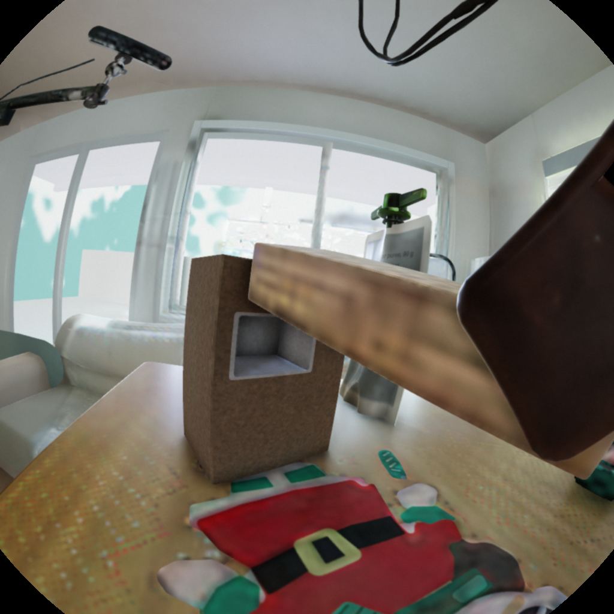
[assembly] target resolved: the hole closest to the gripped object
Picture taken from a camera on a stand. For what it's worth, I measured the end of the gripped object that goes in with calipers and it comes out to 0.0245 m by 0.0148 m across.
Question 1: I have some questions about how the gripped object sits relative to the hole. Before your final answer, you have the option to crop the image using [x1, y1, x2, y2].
[190, 40, 570, 420]
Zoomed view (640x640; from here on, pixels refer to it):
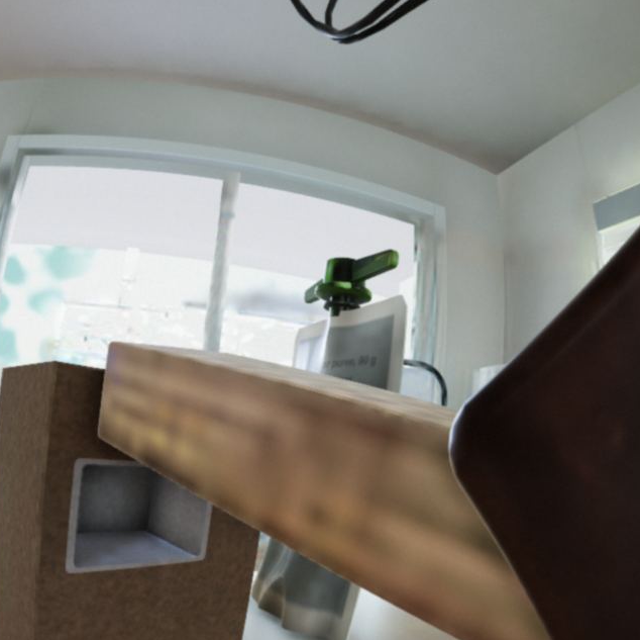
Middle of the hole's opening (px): (147, 515)
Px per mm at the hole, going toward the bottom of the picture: 5.7
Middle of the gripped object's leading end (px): (166, 391)
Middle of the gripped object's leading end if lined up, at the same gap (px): (158, 520)
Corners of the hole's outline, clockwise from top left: (81, 463), (211, 469), (200, 556), (73, 568)
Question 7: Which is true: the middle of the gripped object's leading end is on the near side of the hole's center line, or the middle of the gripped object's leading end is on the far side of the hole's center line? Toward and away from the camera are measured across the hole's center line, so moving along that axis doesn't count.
Near side
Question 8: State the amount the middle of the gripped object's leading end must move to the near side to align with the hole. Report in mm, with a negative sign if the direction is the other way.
-4.6
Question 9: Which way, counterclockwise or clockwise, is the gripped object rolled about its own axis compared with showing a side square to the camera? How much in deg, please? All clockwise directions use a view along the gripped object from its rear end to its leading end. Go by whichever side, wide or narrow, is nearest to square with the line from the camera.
Counterclockwise, 14°
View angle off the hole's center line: 36°
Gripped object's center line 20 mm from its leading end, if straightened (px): (255, 395)
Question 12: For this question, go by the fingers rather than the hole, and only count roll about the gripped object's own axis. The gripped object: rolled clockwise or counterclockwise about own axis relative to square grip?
Counterclockwise
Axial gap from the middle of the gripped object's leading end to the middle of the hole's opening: 3.3 mm
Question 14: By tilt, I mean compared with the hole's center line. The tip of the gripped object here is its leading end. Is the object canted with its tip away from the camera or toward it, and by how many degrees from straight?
Tip toward the camera, 4°
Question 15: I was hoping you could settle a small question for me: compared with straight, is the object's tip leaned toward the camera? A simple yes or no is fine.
Yes
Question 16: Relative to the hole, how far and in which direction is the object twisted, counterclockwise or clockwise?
It's twisted 6° counterclockwise.
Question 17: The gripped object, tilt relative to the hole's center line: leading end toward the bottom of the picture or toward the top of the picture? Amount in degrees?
Up, 9°
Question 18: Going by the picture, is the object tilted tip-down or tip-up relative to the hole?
tip-up
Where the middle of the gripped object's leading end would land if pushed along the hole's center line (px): (155, 390)
